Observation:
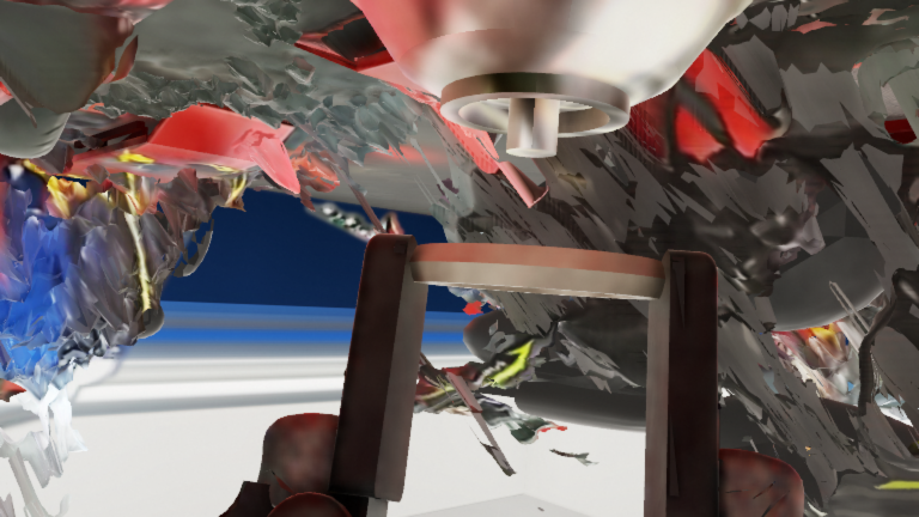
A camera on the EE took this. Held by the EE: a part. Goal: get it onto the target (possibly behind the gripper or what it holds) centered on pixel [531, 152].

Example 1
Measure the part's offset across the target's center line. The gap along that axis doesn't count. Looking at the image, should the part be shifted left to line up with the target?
Yes

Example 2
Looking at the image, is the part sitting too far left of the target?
No
